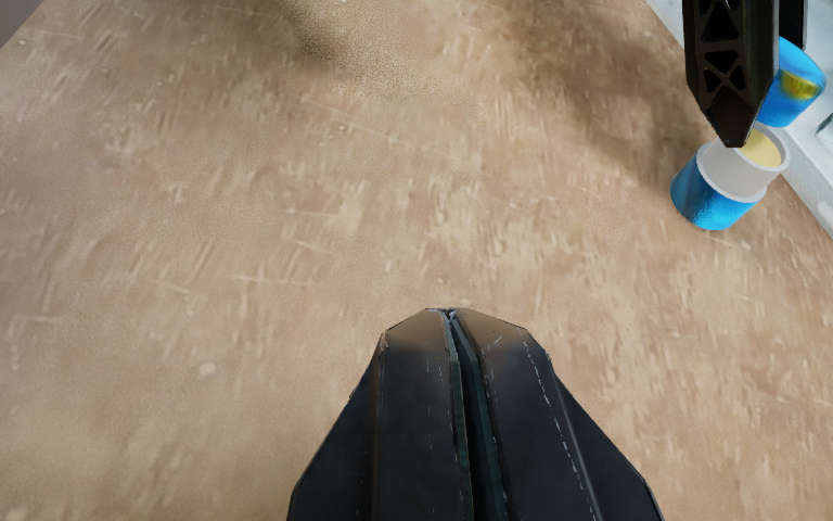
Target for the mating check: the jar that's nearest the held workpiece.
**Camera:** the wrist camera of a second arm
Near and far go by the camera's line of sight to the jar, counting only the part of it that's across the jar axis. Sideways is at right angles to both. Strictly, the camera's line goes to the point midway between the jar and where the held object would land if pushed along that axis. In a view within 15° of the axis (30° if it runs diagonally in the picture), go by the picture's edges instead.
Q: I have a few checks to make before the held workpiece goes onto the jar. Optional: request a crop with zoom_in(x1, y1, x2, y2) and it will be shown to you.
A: zoom_in(630, 0, 830, 200)
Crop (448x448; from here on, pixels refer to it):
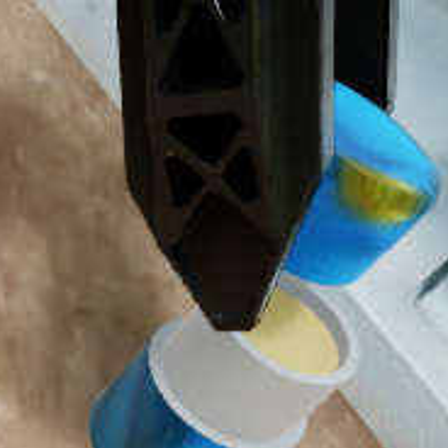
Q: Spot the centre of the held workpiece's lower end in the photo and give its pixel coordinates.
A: (274, 219)
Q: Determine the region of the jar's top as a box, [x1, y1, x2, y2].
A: [217, 264, 360, 384]
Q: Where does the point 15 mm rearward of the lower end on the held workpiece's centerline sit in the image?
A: (342, 149)
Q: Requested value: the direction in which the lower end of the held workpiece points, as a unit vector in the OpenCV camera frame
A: [-0.37, 0.58, 0.72]
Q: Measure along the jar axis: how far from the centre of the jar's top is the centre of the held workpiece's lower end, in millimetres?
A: 12.2 mm
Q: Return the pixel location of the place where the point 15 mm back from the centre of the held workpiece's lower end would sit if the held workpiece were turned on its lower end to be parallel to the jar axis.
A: (334, 153)
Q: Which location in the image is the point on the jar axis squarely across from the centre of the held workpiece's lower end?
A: (336, 275)
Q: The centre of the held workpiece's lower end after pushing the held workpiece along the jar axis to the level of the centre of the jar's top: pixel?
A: (229, 268)
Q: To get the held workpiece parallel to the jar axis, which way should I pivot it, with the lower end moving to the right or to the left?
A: Right
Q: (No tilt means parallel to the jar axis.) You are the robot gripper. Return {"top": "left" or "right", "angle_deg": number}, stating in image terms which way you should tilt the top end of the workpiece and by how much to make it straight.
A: {"top": "left", "angle_deg": 2}
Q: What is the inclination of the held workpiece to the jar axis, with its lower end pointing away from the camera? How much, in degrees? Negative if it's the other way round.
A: -11
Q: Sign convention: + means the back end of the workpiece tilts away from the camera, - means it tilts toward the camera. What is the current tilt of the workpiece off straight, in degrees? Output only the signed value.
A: +11
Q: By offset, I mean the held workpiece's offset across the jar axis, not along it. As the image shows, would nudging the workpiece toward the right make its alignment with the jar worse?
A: No
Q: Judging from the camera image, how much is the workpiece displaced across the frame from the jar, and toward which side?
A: 13.7 mm toward the left
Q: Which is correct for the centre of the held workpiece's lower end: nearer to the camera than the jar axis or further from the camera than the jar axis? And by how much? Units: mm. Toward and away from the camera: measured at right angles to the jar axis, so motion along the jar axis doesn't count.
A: Further, 2.0 mm
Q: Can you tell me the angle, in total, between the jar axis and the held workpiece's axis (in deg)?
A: 11°
